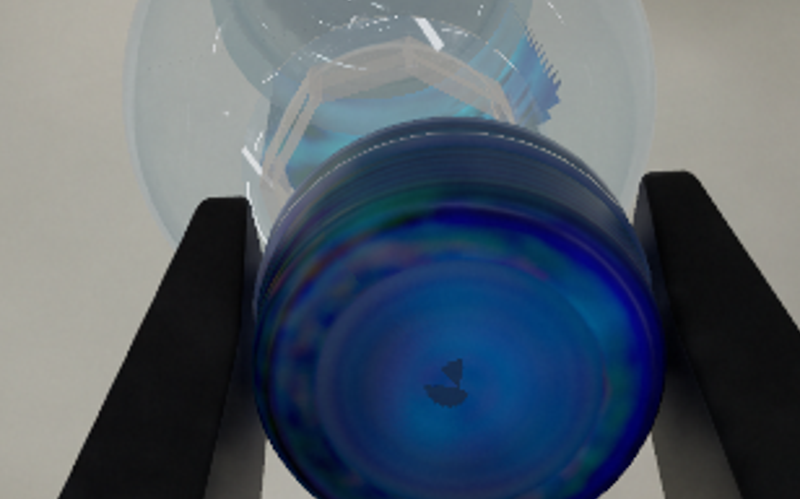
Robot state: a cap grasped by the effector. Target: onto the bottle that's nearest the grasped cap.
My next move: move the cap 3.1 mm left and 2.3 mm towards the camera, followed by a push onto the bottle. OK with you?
No. Swing the cap's tail end 2° right and 6° towards the camera, pivoting on its leading end. Then make that move, and guide it straight on.
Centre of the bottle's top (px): (399, 198)
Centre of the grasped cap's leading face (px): (448, 291)
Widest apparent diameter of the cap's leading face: 381 px
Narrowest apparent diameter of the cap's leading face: 335 px
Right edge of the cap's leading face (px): (640, 265)
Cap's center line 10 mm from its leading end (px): (454, 350)
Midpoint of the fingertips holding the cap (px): (419, 217)
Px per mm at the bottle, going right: 10.2
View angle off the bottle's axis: 18°
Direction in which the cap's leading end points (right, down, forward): [0.04, -0.44, 0.90]
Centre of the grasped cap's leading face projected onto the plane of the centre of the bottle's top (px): (434, 215)
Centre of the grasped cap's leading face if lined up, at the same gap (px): (408, 272)
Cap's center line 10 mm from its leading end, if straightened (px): (457, 338)
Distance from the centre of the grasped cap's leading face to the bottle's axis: 3.9 mm
